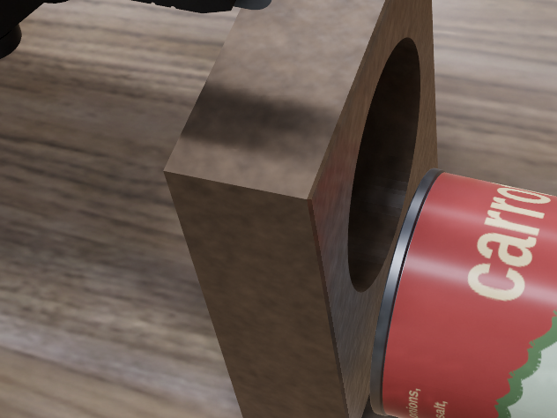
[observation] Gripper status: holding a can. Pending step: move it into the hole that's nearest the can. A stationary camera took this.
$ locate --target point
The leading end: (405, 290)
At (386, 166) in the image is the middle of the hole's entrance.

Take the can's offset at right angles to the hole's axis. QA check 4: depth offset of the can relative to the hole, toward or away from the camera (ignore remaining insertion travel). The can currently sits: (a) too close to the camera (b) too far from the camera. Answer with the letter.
b
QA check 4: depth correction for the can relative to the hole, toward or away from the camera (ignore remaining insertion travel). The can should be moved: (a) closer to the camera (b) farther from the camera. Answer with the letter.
a
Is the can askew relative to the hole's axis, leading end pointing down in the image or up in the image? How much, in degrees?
Up, 1.5°
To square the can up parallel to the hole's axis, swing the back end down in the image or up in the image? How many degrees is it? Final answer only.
Up, 1.5°
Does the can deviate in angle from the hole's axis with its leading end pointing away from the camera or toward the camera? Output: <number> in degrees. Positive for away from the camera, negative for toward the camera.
-0.9
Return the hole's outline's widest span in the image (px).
259 px
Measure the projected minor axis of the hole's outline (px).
55 px
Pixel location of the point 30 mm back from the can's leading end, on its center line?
(518, 317)
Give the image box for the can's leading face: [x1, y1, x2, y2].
[369, 168, 439, 413]
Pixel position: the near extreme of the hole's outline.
(358, 153)
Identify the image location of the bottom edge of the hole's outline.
(360, 292)
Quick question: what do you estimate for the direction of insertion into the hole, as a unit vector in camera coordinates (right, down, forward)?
[-0.94, -0.19, 0.29]
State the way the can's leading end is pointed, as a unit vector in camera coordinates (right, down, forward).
[-0.94, -0.22, 0.27]
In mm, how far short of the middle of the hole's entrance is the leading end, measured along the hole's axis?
11 mm
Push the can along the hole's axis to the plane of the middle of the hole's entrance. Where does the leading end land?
(367, 282)
